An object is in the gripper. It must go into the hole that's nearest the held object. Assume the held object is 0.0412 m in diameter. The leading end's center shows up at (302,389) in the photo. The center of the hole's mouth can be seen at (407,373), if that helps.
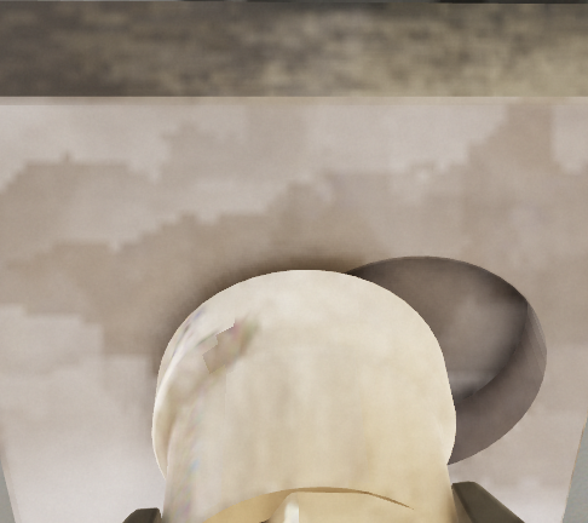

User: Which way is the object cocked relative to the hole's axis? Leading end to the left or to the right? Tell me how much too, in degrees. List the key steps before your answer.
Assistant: Leading end at (302,389)
20 mm back along its center line: (308,492)
If it were straight, that would be at (308,497)
The difference has a component of 0.9 px to the right
At about 8.06 px/mm, that's 0.9 / 8.06 = 0.1 mm
Its back end leans asin(0.1 / 20) = 0° that way
Final answer: 0 degrees
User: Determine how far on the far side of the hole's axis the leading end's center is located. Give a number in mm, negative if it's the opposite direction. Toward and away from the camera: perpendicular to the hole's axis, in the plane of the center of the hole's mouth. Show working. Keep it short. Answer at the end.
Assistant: Leading end at (302,389), hole at (407,373)
Gap along the axis ≈ 4.5 mm
Pushed straight in, it lands at (301,368)
Its miss has a component of 17.9 px nearer to the camera
Scale that way ≈ 5.19 px/mm
Offset = 17.9 / 5.19 = 3.4 mm
Final answer: -3.4
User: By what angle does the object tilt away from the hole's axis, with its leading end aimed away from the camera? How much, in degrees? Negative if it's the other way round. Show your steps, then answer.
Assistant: If it were straight, the object would be seen about 42° from end-on
It's seen about 39° from end-on
Its back end leans 42 - 39 = 3° nearer to the camera, so its leading end points further from the camera
Final answer: 3
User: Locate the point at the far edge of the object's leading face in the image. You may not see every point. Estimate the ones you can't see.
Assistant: (319,493)
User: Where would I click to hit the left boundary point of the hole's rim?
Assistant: (266,390)
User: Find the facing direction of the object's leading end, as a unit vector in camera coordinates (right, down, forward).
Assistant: [-0.06, -0.53, 0.85]
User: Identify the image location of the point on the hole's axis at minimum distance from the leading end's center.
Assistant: (411,394)
